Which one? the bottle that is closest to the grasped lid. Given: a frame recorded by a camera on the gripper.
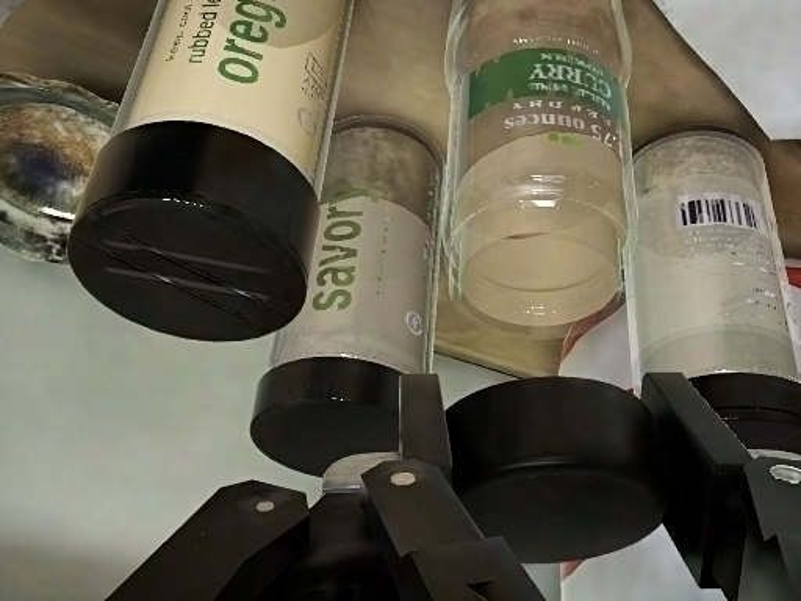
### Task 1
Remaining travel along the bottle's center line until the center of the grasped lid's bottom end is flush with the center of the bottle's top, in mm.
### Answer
33 mm
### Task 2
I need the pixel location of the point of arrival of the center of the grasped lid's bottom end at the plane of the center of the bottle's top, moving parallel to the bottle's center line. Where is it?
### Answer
[539, 290]
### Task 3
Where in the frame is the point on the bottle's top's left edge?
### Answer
[447, 291]
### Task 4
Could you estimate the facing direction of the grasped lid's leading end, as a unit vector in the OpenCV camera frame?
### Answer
[0.00, -0.79, 0.62]
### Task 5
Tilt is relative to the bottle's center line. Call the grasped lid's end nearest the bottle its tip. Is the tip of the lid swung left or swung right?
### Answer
It's swung left.
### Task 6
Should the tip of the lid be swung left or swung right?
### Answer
It should be swung right.
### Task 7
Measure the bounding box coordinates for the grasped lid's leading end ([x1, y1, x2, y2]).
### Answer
[430, 374, 653, 486]
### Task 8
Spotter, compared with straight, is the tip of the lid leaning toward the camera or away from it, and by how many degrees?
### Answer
Away from the camera, 2.5°
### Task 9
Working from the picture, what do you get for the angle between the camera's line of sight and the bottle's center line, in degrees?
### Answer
54.1°
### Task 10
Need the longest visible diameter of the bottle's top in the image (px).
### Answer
184 px
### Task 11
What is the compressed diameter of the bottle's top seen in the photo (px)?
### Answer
107 px
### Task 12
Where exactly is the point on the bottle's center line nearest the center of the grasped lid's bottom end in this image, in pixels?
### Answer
[540, 436]
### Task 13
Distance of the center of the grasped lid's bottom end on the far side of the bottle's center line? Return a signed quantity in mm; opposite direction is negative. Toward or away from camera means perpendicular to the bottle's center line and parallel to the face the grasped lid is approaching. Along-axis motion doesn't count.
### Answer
0
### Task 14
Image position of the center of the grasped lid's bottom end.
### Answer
[540, 435]
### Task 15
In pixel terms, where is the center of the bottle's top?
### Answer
[539, 290]
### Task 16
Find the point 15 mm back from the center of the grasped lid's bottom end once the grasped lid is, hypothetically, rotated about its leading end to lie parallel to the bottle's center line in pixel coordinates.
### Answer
[541, 513]
